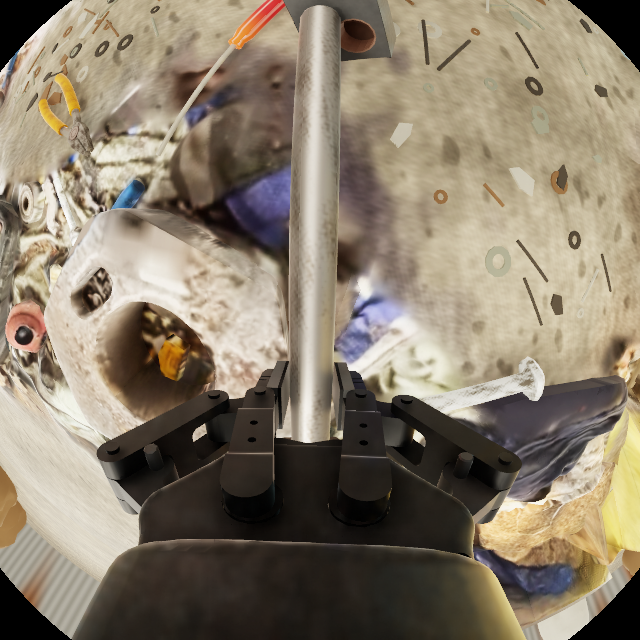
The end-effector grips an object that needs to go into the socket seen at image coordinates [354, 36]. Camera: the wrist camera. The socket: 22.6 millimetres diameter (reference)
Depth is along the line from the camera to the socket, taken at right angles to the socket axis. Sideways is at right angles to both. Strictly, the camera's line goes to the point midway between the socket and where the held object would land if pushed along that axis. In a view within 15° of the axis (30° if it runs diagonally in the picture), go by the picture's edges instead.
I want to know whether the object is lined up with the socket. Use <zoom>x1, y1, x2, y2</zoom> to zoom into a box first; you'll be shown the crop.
<zoom>190, 0, 390, 200</zoom>
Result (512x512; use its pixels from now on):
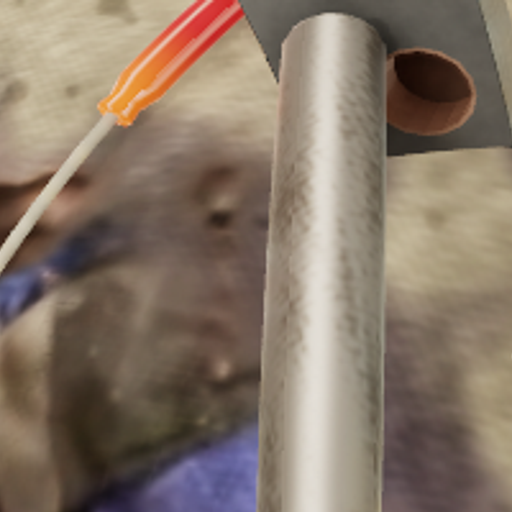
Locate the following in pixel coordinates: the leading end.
(334, 42)
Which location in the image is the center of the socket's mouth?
(421, 92)
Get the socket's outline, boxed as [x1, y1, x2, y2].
[371, 51, 472, 132]
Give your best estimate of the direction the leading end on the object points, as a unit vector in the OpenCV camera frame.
[0.02, -0.96, -0.26]
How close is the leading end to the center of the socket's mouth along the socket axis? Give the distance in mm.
5.7 mm
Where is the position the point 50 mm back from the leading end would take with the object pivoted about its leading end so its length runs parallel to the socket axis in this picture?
(258, 112)
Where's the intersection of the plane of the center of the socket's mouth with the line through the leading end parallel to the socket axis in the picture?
(340, 36)
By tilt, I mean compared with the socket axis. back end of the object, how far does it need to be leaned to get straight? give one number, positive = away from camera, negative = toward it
-17.7°
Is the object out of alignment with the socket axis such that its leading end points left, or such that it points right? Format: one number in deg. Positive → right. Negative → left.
-24.3
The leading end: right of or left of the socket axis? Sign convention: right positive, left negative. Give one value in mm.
-23.0
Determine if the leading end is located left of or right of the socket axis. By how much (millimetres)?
Left, 23.0 mm
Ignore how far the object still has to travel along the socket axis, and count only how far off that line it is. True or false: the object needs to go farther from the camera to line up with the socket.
True
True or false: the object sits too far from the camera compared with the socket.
False
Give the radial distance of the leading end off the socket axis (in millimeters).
23.1 mm
